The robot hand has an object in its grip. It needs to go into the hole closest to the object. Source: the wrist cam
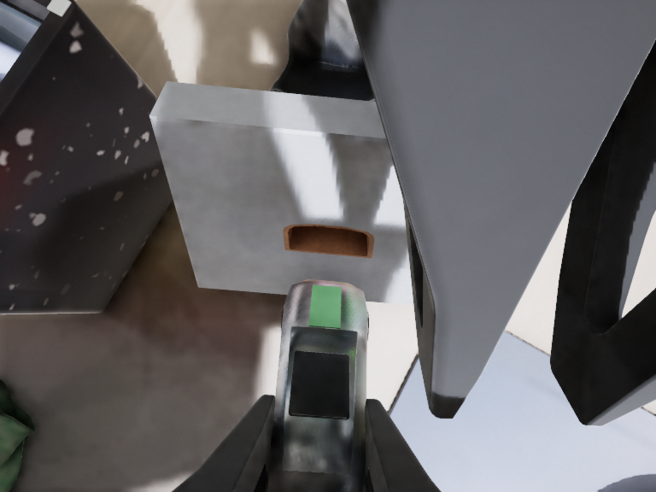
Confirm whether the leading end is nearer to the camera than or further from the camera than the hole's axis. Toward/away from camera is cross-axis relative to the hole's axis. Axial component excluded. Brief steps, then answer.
Leading end at (327, 284), hole at (329, 240)
Gap along the axis ≈ 13.3 mm
Pushed straight in, it lands at (329, 248)
Its miss has a component of 8.3 px further from the camera
Scale that way ≈ 1.98 px/mm
Offset = 8.3 / 1.98 = 4.2 mm
Final answer: Further
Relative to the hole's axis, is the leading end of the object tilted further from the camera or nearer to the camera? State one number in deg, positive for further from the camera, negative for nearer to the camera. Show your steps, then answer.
Leading end at (327, 284)
50 mm back along its center line: (317, 467)
If it were straight, that would be at (317, 468)
The difference has a component of 1.0 px nearer to the camera
At about 0.97 px/mm, that's 1.0 / 0.97 = 1.0 mm
Its back end leans asin(1.0 / 50) = 1° that way, so its leading end points further from the camera
Final answer: 1
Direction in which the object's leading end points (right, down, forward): [0.05, -0.77, 0.64]
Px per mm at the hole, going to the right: 3.2
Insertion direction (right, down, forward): [0.05, -0.78, 0.62]
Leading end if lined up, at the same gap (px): (327, 276)
